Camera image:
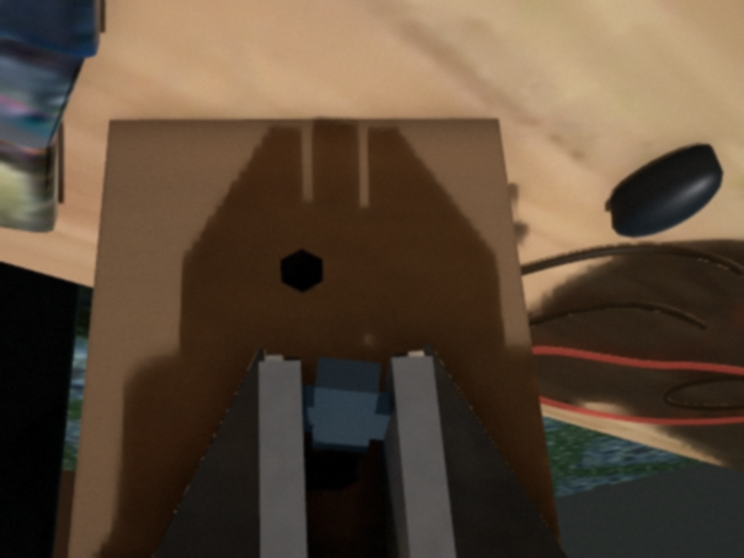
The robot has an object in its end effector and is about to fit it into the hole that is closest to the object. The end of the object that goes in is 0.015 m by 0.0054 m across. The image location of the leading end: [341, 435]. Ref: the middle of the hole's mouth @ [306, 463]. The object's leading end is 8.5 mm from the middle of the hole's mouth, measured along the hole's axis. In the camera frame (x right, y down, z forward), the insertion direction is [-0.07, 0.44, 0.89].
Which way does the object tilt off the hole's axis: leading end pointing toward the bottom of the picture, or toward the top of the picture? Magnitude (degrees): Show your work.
Leading end at [341, 435]
20 mm back along its center line: [347, 384]
If it were straight, that would be at [346, 396]
The difference has a component of 12.5 px toward the top of the picture
At about 6.55 px/mm, that's 12.5 / 6.55 = 1.9 mm
Its tail end leans asin(1.9 / 20) = 5° that way, so its leading end points toward the bottom of the picture
Answer: Down, 5 deg
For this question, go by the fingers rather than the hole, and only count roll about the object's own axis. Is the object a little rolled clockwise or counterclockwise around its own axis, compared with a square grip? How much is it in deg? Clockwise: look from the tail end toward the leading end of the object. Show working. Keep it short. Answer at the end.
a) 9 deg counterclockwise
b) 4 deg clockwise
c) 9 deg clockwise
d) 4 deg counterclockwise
Across its leading end, its midline runs from [314, 432] to [368, 438]
Square in the fingers, that would run from [313, 436] to [368, 434]
So it's rolled about 9° clockwise
Answer: c
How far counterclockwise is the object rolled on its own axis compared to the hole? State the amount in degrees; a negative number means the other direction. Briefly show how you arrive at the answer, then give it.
Across its leading end, its midline runs from [314, 432] to [368, 438]
Matched to the hole, that would run from [313, 436] to [368, 434]
So it's rolled about 8° clockwise
Answer: -8
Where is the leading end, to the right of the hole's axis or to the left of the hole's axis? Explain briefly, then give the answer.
Leading end at [341, 435], hole at [306, 463]
Gap along the axis ≈ 8.5 mm
Pushed straight in, it lands at [339, 449]
Its miss has a component of 32.9 px right
Scale that way ≈ 5.78 px/mm
Offset = 32.9 / 5.78 = 5.7 mm
Answer: Right
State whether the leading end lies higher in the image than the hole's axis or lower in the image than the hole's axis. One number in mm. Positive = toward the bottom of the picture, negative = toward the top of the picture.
-2.6
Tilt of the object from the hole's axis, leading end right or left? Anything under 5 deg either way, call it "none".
none
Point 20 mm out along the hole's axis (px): [306, 429]
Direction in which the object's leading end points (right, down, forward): [-0.07, 0.53, 0.85]
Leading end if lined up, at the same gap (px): [306, 450]
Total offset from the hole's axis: 6.2 mm
